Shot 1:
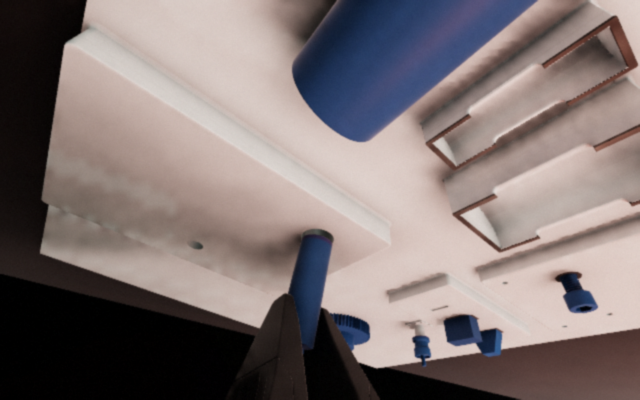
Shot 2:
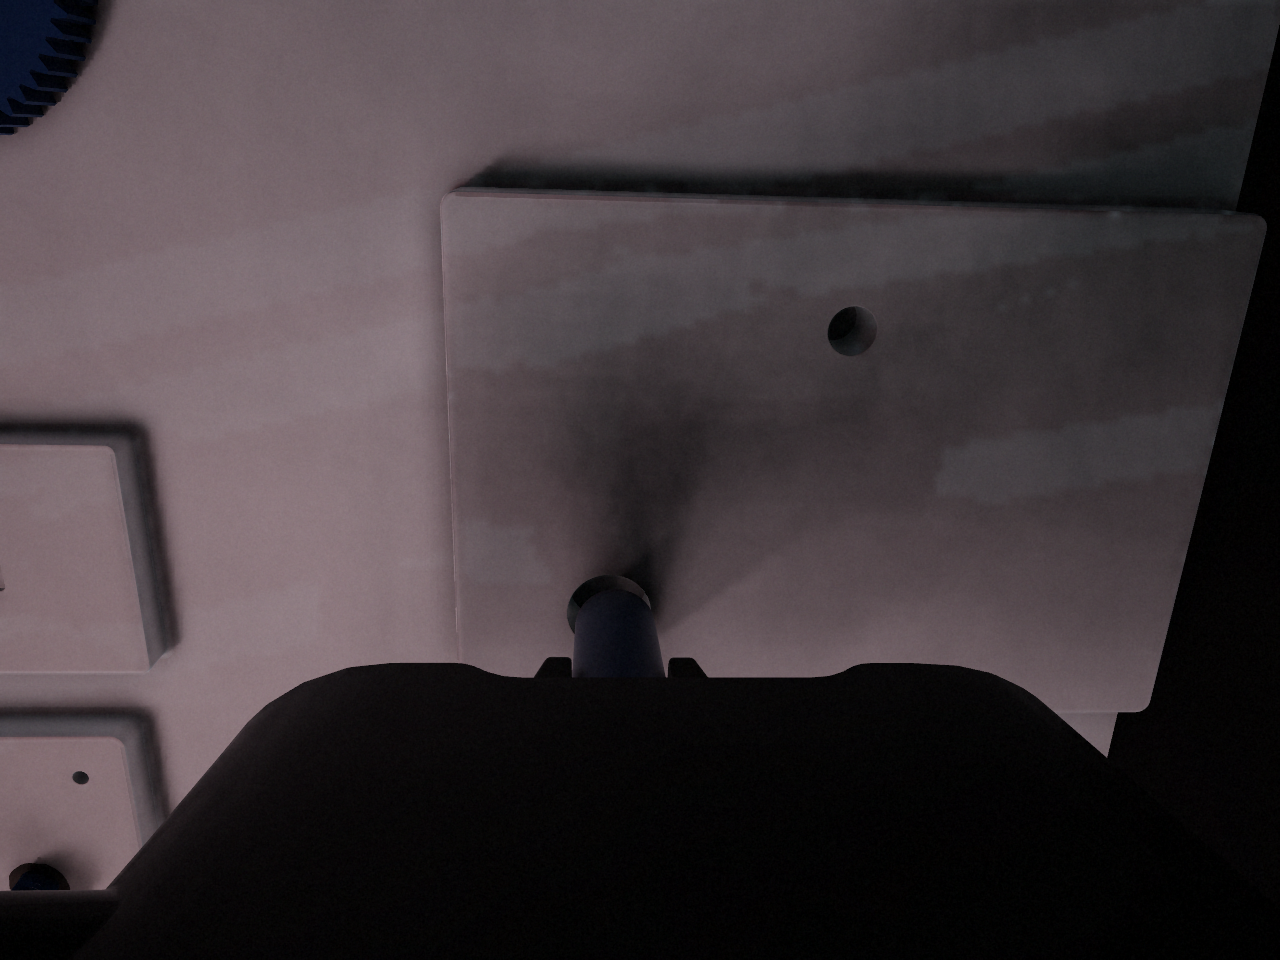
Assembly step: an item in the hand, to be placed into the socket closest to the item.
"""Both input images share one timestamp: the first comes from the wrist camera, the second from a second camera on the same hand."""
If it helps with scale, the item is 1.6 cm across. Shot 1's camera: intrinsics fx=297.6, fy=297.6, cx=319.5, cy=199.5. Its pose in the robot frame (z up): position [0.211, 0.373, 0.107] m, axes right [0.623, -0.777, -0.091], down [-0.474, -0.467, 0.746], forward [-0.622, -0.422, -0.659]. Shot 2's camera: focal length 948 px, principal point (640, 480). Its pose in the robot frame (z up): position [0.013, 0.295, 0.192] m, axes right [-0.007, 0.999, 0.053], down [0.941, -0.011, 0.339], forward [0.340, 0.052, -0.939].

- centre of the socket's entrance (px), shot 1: (317, 238)
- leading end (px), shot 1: (317, 241)
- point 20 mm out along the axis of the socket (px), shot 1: (313, 273)
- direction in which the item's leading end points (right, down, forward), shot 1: [0.19, -0.82, 0.54]
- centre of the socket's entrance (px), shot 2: (609, 613)
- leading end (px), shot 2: (615, 626)
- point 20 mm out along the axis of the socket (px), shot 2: (611, 664)
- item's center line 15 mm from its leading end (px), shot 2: (616, 653)
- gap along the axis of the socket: 3 mm
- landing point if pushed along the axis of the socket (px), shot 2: (614, 619)
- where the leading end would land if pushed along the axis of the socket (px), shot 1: (317, 236)

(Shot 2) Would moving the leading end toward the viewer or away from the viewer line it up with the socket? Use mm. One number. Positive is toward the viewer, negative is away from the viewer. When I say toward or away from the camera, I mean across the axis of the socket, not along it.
+2

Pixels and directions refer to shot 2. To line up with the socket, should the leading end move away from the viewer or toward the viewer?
toward

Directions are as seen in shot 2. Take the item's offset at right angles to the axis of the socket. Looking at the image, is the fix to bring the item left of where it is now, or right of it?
The fix is to bring it left.

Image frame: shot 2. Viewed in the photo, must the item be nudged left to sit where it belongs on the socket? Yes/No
Yes

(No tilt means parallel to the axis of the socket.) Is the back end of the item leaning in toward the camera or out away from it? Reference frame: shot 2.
toward

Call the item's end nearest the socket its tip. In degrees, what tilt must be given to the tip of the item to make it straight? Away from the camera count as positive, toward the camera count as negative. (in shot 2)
-10°
